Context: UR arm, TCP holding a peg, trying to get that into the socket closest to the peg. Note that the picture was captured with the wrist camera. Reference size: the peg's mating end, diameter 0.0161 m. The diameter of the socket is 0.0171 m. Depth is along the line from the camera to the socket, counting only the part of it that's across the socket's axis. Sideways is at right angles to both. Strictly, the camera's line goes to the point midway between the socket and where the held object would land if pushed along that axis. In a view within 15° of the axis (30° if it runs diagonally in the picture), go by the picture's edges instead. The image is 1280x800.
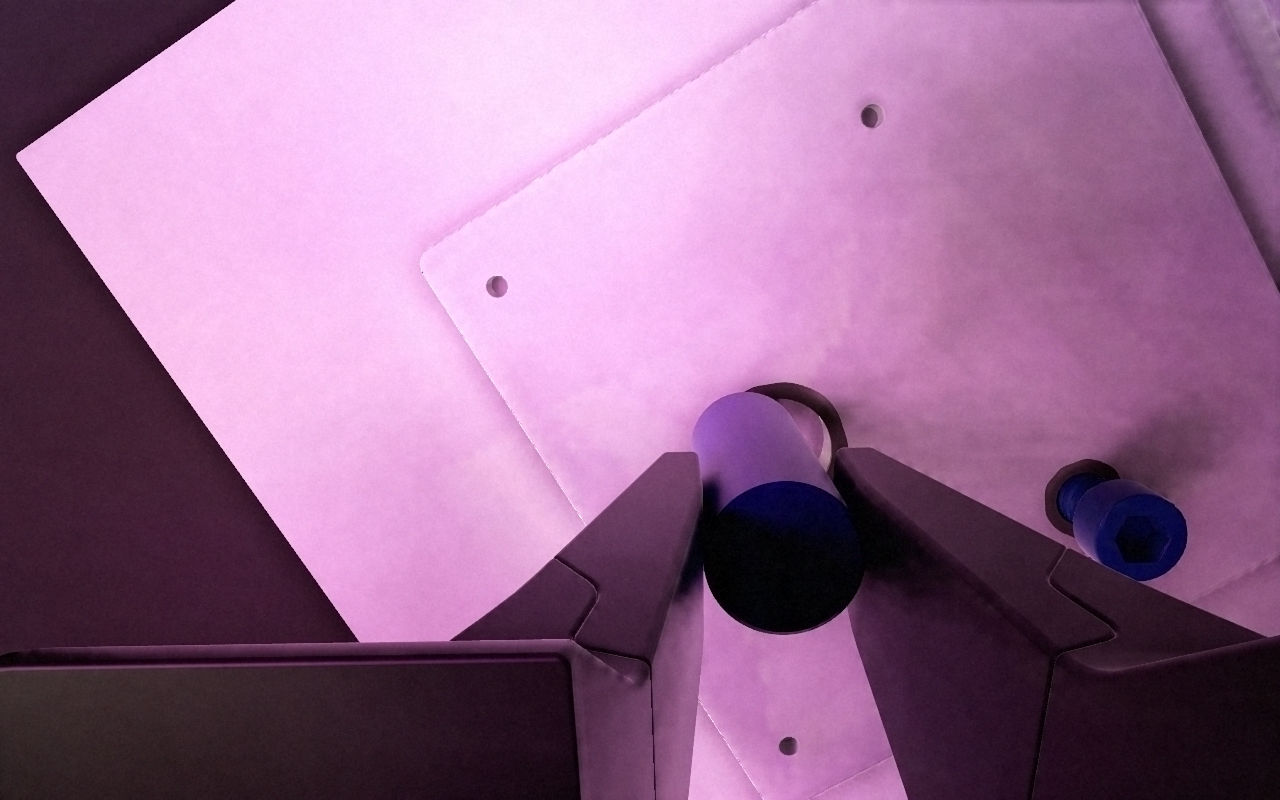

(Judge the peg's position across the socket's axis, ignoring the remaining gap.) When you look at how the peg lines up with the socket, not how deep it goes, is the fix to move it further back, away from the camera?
Yes
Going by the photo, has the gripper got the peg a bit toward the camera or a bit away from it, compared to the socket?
A bit toward the camera, 5.0 mm.
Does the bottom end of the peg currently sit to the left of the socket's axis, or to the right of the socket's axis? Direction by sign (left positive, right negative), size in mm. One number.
4.2
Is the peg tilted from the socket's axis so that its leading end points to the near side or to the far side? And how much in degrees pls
far side, 0.5°
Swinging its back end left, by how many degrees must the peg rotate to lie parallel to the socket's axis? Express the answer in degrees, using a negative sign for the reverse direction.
0.3
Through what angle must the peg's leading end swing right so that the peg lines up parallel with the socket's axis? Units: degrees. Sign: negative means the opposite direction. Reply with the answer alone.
0.3
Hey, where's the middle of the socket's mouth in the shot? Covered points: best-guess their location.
x=777, y=451
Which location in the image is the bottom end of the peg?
x=744, y=444
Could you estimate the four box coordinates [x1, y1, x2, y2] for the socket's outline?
[723, 399, 831, 503]
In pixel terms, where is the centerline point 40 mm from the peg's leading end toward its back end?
x=775, y=530
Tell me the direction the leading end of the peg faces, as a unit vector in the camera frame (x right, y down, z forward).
[0.02, -0.19, 0.98]
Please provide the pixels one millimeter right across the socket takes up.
6.4
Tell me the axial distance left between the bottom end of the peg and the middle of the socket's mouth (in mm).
7.2 mm
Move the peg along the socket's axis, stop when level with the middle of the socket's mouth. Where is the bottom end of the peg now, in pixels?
x=741, y=432
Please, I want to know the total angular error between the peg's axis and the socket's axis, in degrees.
0.6°
